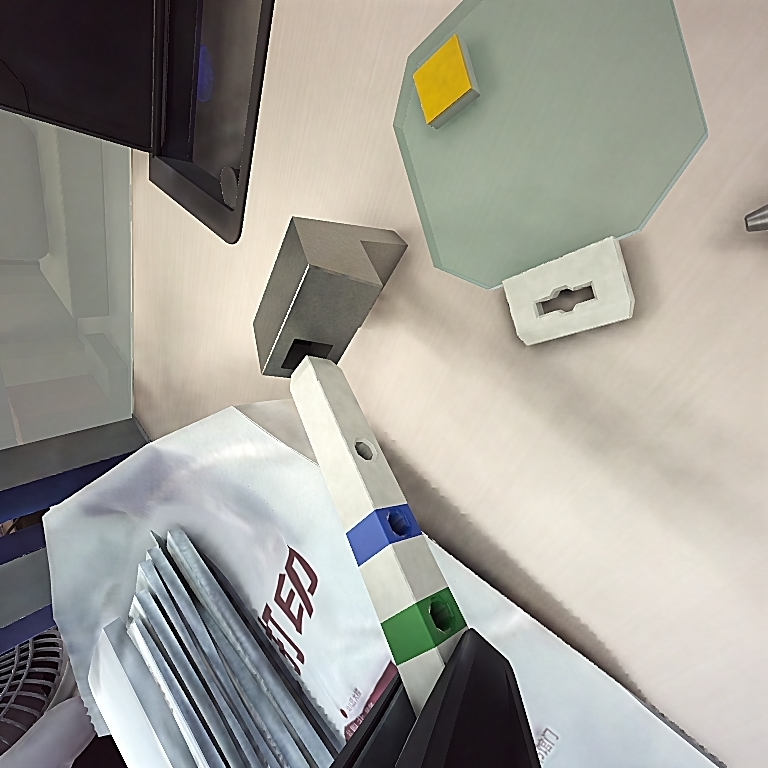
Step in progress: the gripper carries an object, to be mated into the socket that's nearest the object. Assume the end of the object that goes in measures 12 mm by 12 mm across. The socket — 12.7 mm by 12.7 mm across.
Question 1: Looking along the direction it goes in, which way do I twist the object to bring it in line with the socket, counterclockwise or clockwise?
Twist it 11° counterclockwise.

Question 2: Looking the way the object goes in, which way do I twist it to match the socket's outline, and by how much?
Counterclockwise, 11°

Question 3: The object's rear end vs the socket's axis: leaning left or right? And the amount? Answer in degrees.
right, 7 deg

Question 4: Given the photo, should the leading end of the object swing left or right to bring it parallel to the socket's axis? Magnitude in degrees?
right, 7 deg

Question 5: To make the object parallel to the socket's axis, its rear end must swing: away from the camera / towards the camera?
towards

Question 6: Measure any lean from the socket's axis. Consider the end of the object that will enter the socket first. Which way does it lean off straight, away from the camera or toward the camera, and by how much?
Toward the camera, 4°

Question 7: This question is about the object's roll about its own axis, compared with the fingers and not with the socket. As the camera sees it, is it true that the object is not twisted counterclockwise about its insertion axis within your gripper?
Yes

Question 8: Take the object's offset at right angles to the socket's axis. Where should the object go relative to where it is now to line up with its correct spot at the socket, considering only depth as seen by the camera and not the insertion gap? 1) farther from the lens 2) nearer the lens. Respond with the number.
2

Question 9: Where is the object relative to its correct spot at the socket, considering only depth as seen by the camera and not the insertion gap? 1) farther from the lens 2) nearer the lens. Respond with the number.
1

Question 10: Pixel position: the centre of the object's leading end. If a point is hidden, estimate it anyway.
[310, 367]

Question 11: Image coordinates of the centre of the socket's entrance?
[307, 356]

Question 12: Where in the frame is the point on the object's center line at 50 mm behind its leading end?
[377, 518]

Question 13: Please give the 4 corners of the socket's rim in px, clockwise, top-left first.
[294, 338], [333, 345], [318, 372], [280, 368]

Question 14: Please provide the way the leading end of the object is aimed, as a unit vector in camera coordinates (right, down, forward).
[-0.42, -0.76, 0.50]

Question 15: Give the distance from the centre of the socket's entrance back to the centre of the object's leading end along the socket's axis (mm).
3 mm

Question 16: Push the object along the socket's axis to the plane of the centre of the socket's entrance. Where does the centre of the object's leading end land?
[309, 360]

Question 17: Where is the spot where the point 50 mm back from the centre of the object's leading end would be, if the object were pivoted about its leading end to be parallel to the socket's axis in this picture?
[353, 523]
